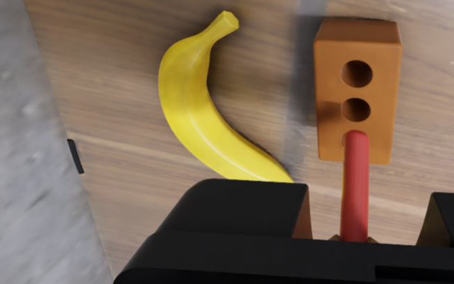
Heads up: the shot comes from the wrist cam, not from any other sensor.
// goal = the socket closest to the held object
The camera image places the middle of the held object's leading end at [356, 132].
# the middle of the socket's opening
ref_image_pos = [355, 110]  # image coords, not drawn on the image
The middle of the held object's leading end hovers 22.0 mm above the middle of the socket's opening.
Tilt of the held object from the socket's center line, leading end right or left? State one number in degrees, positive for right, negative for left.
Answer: 2
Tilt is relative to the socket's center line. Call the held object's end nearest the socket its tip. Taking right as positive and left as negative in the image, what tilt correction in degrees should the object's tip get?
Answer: -2°
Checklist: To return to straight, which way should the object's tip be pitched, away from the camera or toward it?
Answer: The tip should be pitched 20° away from the camera.
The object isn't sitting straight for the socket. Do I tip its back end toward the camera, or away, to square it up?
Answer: Toward
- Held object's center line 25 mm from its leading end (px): [352, 173]
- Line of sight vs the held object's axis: 60°
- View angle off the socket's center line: 37°
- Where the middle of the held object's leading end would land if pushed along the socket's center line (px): [358, 110]
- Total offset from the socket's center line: 2.2 mm
